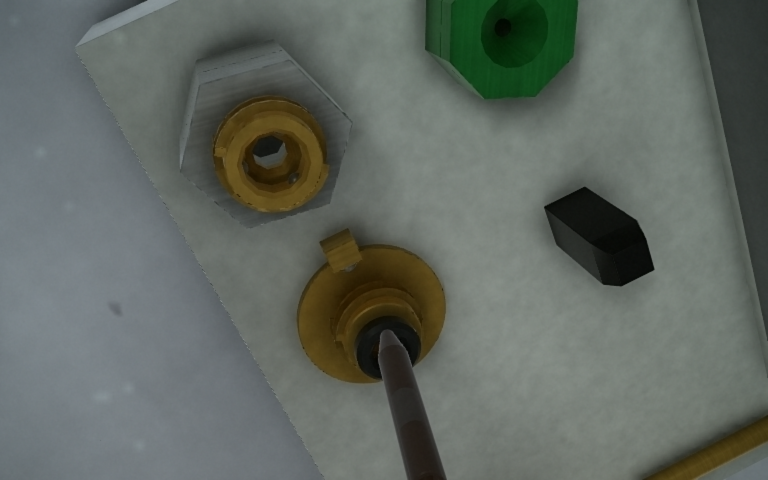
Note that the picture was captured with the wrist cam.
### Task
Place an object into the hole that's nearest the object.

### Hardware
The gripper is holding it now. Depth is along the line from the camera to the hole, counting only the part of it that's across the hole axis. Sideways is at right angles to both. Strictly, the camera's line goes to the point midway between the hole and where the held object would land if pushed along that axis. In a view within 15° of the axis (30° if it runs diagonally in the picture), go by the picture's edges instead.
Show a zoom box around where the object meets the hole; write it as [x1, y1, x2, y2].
[310, 240, 480, 410]
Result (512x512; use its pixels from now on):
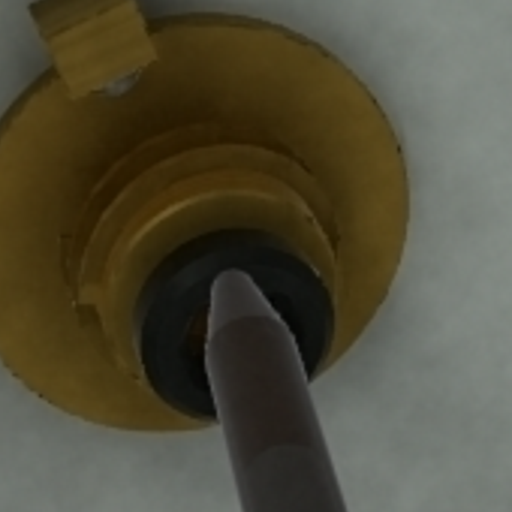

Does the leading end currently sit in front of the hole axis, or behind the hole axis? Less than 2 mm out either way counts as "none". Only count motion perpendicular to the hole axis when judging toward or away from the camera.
In front

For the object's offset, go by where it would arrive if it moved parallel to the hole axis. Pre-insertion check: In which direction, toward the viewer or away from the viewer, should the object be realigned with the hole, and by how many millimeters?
Away from the viewer, 7 mm

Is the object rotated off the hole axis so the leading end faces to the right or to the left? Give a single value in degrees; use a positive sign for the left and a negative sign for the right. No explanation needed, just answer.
-6

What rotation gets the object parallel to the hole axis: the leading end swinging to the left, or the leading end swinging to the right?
Left

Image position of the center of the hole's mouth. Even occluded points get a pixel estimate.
(241, 342)

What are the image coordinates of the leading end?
(231, 285)

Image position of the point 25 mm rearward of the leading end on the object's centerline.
(278, 456)

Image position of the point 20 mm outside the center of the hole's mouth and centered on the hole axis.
(301, 463)

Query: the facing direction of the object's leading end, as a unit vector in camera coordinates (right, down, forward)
[-0.14, -0.42, 0.90]

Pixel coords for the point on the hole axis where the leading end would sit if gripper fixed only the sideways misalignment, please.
(247, 353)

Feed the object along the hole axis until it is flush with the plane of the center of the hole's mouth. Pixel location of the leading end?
(225, 273)

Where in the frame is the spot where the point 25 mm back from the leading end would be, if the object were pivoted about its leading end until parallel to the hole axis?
(309, 437)

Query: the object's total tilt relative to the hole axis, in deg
6°
